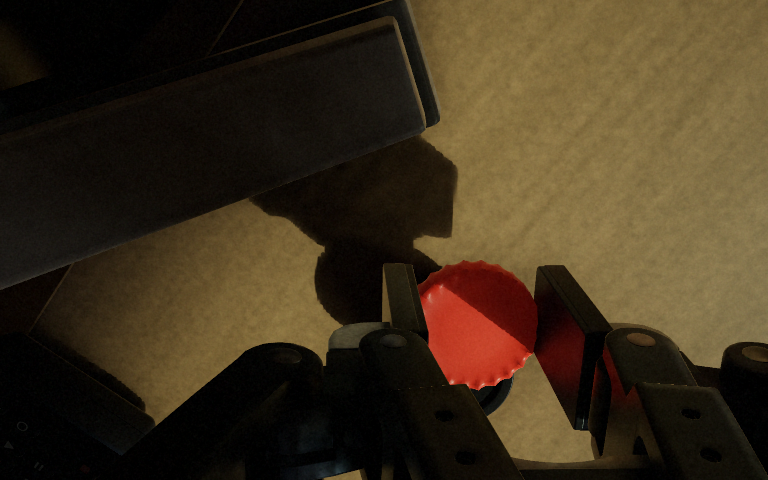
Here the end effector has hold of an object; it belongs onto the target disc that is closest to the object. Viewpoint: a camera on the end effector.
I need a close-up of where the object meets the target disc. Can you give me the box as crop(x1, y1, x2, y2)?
crop(260, 10, 730, 480)
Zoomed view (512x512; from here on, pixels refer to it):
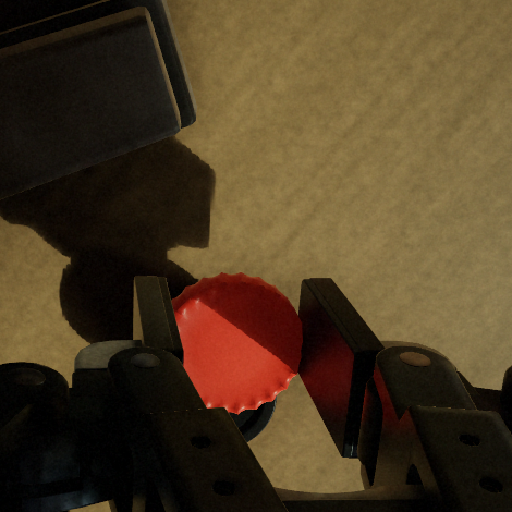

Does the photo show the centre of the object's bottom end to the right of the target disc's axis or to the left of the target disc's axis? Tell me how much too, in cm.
right, 0.47 cm

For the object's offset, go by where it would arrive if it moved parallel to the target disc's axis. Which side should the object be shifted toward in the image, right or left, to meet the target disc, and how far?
Left, 4.7 mm

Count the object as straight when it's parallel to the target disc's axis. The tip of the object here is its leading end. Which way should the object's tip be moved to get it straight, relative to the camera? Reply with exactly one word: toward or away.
toward

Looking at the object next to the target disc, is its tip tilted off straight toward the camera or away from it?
Its tip is tilted off away from the camera.

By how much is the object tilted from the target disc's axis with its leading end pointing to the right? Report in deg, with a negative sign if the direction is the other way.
-8

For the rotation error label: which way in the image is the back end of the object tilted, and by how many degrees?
Right, 8°

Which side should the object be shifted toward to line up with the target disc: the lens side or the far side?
the far side

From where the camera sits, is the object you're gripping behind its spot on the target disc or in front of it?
In front

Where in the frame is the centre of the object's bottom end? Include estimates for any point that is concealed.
[227, 337]

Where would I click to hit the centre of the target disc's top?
[208, 396]

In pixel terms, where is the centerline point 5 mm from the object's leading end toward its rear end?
[231, 348]

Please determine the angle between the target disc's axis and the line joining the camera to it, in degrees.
33°

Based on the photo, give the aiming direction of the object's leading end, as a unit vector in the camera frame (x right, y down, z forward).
[-0.05, -0.34, 0.94]

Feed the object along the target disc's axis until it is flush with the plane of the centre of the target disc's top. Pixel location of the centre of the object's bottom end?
[227, 329]

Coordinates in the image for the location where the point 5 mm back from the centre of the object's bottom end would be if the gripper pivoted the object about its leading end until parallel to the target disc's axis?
[228, 348]
